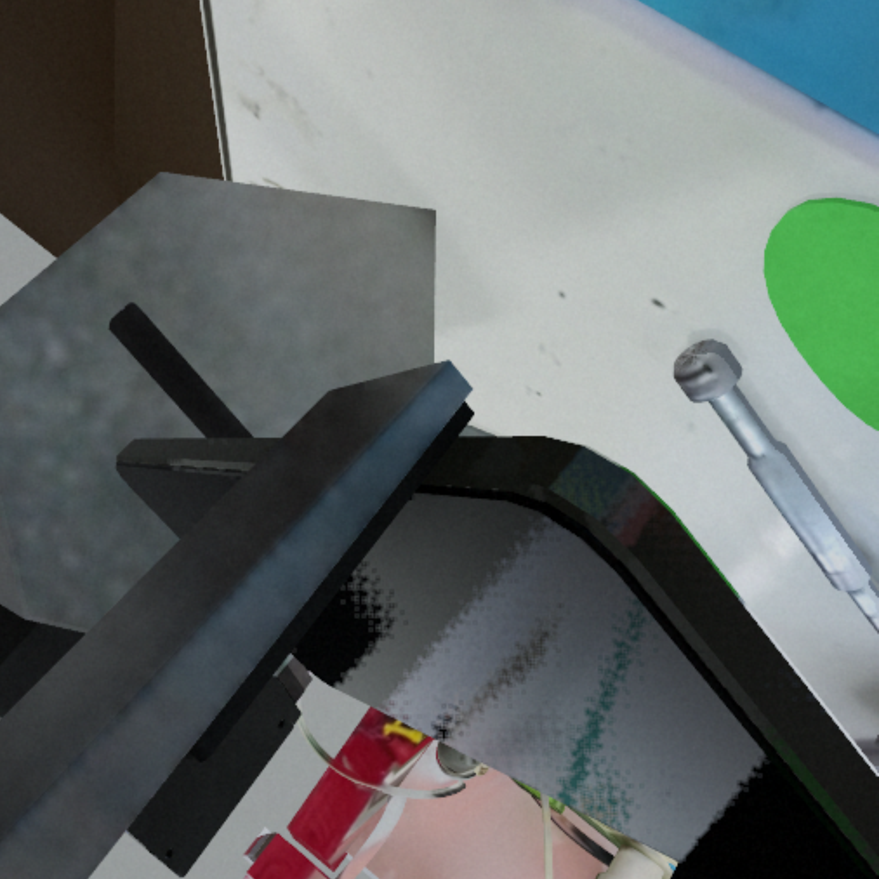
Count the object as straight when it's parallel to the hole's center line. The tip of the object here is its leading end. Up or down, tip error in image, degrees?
Up 2°

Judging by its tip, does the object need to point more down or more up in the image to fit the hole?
down

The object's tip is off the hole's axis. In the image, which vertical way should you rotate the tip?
Down

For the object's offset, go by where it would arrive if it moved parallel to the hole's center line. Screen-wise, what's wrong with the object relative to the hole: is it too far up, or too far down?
It's too far down on the screen.

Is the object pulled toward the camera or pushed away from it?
pulled
